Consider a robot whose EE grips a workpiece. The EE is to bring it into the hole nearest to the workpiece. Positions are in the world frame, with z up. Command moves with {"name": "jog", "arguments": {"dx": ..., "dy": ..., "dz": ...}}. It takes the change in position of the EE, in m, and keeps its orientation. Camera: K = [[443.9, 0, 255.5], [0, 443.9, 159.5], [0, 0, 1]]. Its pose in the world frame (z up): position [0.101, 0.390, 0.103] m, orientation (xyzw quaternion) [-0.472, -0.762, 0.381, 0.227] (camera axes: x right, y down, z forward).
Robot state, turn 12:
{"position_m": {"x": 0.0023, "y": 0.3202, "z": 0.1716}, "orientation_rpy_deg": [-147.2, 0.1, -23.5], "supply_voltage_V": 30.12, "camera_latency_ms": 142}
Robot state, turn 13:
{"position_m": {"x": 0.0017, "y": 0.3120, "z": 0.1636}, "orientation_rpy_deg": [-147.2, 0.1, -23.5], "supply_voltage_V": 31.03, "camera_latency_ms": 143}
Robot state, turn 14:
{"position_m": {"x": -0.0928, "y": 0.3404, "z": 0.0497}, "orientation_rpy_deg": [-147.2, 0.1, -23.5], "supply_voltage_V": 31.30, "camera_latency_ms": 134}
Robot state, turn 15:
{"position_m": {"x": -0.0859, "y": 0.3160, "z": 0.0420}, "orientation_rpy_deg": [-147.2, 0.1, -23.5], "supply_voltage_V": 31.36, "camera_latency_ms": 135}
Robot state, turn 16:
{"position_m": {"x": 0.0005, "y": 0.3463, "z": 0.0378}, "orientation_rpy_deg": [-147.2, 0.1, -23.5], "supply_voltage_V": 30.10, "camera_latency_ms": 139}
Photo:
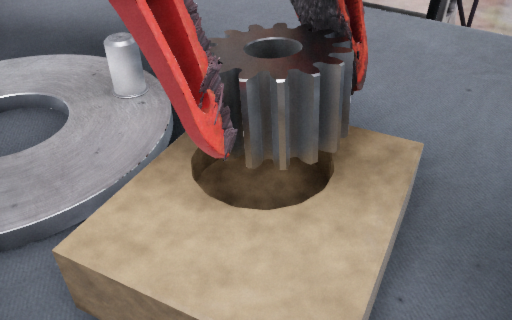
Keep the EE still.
{"name": "jog", "arguments": {"dx": 0.0000, "dy": 0.0000, "dz": 0.0000}}

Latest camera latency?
139 ms

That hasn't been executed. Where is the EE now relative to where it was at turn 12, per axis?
{"x": -0.0018, "y": 0.0261, "z": -0.1338}

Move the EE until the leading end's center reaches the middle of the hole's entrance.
{"name": "jog", "arguments": {"dx": 0.0038, "dy": -0.0026, "dz": -0.0098}}
